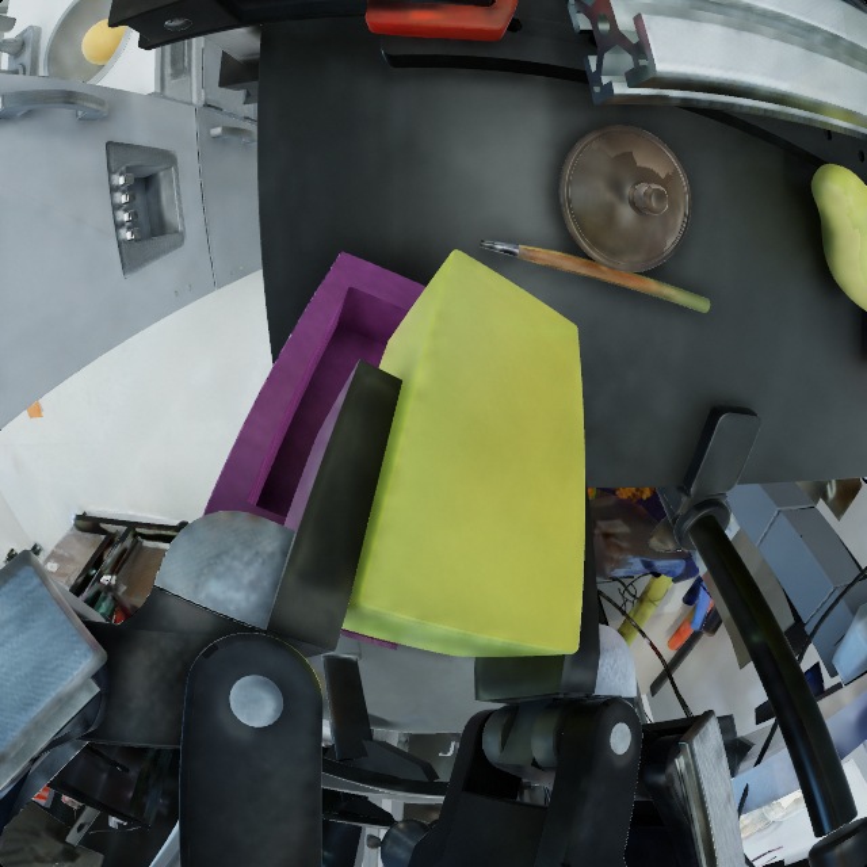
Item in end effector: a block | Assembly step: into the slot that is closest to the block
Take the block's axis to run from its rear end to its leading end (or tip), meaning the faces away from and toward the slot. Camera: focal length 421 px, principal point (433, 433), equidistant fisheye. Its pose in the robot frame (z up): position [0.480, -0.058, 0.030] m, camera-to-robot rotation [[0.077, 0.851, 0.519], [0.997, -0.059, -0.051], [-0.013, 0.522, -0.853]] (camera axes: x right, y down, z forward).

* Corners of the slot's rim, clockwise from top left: (349, 285), (452, 330), (389, 554), (245, 501)
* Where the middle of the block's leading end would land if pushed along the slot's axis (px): (405, 494)
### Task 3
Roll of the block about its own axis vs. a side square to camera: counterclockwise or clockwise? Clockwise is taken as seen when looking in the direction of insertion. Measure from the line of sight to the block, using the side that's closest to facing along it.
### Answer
Counterclockwise
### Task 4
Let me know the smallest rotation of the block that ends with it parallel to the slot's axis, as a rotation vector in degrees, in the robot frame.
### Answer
[5, 3, 5]
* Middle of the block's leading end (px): (417, 483)
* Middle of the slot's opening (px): (364, 400)
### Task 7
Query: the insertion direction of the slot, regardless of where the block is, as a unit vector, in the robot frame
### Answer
[0.74, -0.43, -0.51]
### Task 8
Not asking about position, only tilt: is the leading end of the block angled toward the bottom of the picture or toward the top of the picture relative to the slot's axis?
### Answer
Down
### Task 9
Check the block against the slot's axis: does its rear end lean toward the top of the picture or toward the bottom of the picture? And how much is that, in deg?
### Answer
4° up
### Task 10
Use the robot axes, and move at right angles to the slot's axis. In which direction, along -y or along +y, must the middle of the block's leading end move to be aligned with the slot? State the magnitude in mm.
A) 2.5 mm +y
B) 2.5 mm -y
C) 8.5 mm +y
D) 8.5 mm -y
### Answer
D
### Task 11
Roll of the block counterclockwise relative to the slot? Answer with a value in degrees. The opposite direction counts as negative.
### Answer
+1
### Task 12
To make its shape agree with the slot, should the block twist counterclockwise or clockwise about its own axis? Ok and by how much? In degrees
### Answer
1° clockwise
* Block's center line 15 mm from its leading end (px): (458, 453)
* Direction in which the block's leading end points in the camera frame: [-0.48, 0.42, 0.77]
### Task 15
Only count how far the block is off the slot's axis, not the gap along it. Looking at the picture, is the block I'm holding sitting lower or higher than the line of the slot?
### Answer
lower
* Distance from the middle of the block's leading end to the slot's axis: 22.8 mm
